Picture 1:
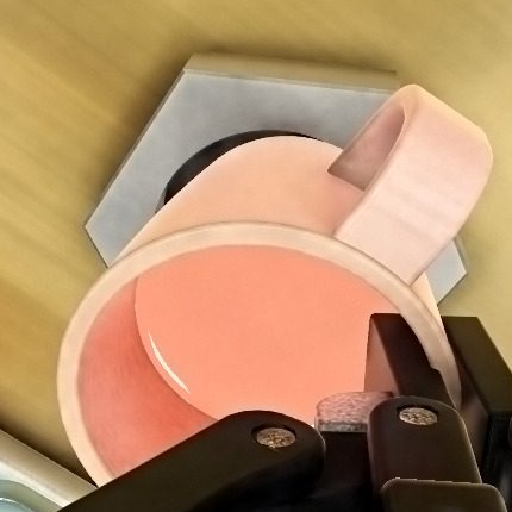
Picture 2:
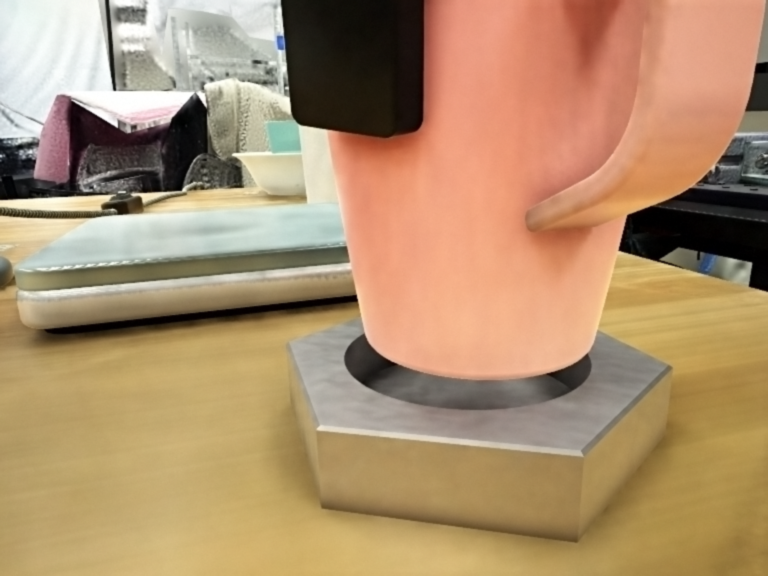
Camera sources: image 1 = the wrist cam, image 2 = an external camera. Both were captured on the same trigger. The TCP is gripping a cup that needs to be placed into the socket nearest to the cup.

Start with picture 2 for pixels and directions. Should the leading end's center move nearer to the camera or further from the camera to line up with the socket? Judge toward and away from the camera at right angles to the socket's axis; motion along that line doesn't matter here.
further
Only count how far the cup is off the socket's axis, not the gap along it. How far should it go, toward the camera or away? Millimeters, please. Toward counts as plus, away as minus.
-6.4 mm
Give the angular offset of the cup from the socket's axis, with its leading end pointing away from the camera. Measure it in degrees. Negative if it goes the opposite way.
0
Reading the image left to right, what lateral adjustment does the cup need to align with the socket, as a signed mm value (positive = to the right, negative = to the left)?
-2.5 mm
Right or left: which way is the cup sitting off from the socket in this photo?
right
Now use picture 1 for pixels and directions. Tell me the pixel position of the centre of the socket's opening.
(272, 249)
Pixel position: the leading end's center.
(289, 240)
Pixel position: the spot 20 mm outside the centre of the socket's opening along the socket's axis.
(262, 289)
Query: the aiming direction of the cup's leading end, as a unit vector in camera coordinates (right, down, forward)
[0.14, -0.49, 0.86]
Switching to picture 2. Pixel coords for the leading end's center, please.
(475, 335)
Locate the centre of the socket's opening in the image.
(463, 352)
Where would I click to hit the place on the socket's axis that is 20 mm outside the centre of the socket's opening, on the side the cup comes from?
(464, 267)
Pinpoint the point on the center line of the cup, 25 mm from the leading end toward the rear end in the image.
(477, 219)
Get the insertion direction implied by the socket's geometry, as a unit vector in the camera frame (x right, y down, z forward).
[0.03, 0.96, 0.27]
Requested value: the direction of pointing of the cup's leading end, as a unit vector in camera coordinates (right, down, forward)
[0.03, 0.96, 0.27]
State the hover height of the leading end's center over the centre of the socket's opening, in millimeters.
6.5 mm
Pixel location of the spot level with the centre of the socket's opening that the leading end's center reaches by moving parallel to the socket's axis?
(475, 363)
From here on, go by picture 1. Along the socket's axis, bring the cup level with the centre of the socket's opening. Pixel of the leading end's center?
(291, 228)
